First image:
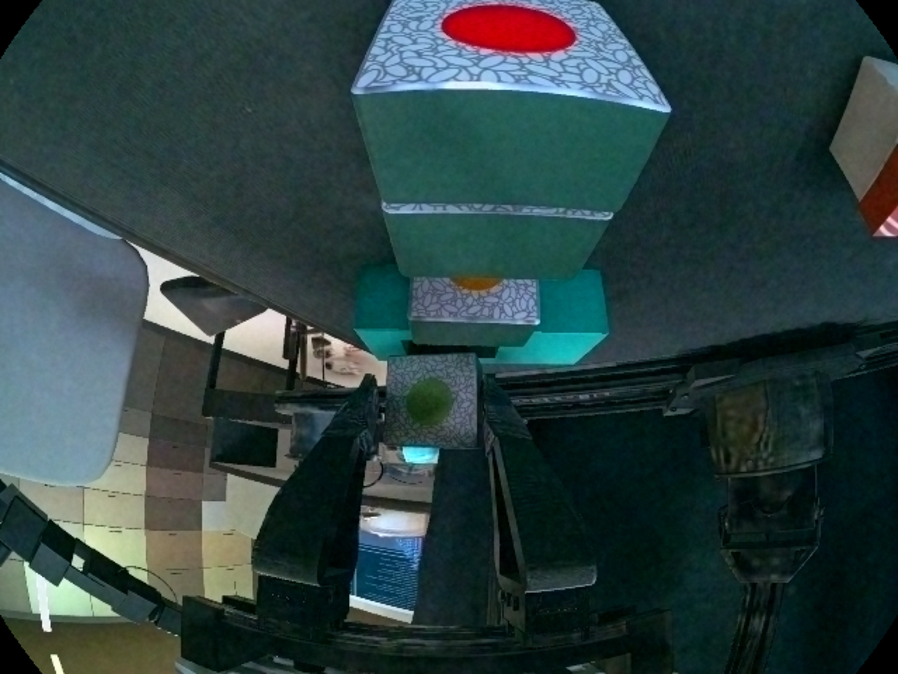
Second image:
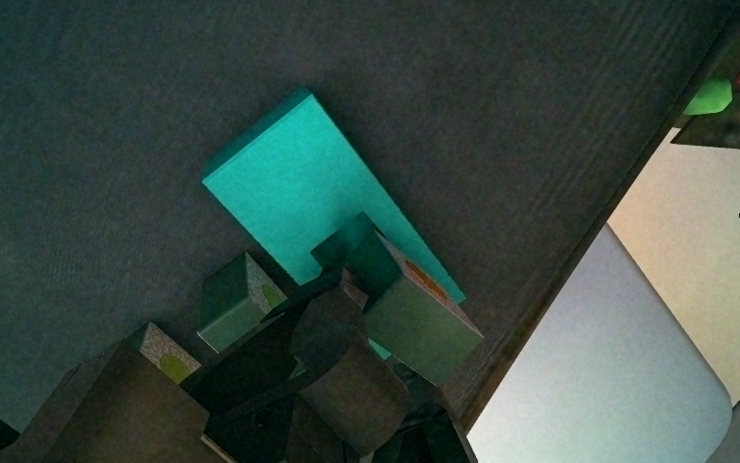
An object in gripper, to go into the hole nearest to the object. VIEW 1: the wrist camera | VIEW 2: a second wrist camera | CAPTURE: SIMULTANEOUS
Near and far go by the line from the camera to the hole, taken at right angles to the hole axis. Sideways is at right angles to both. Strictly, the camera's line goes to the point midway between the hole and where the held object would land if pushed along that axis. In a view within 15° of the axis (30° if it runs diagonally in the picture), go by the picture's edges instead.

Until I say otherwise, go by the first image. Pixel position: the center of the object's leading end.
(436,360)
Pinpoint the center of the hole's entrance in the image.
(450,349)
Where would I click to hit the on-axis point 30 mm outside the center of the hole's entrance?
(448,422)
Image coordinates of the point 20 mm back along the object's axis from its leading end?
(435,407)
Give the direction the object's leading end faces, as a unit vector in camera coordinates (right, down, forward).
[0.02, -0.95, 0.31]
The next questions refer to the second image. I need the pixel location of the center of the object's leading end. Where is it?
(389,279)
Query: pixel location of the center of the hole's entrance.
(368,270)
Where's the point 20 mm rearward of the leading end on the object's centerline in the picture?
(405,306)
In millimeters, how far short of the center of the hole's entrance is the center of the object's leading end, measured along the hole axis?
3.6 mm
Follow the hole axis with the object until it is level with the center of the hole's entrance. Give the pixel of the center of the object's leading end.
(386,275)
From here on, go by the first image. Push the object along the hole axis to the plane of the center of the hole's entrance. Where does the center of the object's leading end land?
(436,351)
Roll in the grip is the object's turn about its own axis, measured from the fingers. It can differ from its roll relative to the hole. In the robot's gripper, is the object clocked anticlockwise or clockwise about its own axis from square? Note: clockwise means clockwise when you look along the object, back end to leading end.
Anticlockwise
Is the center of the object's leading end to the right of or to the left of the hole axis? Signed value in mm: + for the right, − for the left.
-5.9
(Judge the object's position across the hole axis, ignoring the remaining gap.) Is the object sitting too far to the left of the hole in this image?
Yes
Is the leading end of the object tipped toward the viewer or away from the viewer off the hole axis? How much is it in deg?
1 degree toward
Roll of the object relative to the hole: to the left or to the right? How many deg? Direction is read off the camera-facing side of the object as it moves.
11 degrees left
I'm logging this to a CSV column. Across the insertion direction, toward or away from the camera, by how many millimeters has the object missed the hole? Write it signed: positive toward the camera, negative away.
-4.0
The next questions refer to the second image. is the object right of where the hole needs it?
yes
